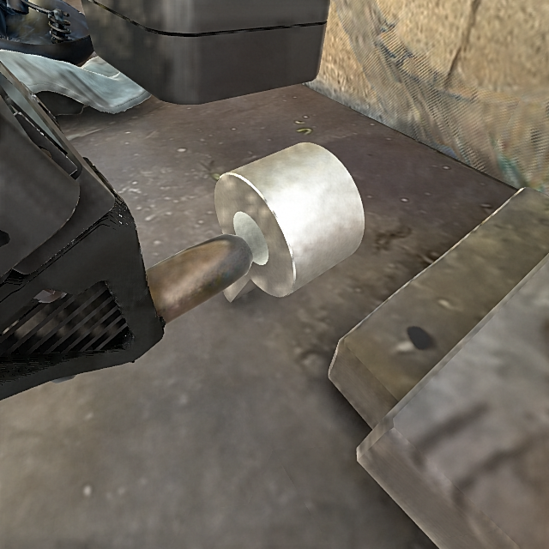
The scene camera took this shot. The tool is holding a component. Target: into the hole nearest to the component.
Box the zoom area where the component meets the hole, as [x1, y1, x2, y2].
[120, 180, 290, 350]
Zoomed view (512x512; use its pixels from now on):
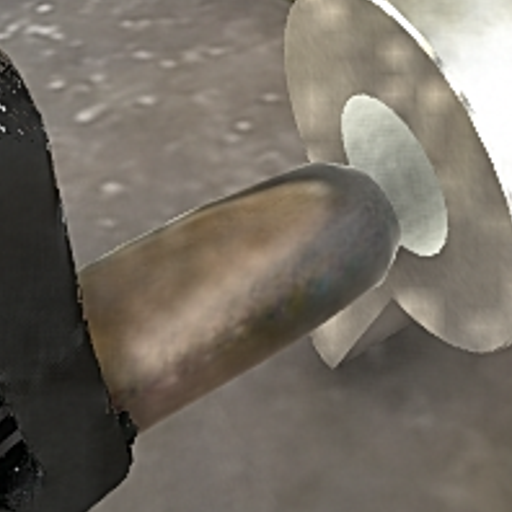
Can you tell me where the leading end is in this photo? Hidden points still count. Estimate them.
(377, 207)
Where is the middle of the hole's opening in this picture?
(392, 178)
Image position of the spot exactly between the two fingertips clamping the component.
(49, 437)
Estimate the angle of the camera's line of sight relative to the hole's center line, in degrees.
66°
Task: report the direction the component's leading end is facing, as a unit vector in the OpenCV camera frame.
[0.78, -0.47, 0.41]
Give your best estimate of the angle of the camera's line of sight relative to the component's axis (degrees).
68°
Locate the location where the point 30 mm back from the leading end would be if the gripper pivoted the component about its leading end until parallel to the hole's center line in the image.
(199, 302)
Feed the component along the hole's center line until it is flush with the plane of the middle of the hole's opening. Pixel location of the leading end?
(387, 202)
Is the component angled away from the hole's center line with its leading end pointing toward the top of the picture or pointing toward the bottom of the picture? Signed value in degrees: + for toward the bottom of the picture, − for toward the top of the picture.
0
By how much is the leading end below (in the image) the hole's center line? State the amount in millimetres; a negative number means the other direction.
+3
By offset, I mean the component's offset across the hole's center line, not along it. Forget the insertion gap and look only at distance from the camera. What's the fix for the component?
Move it toward the camera.
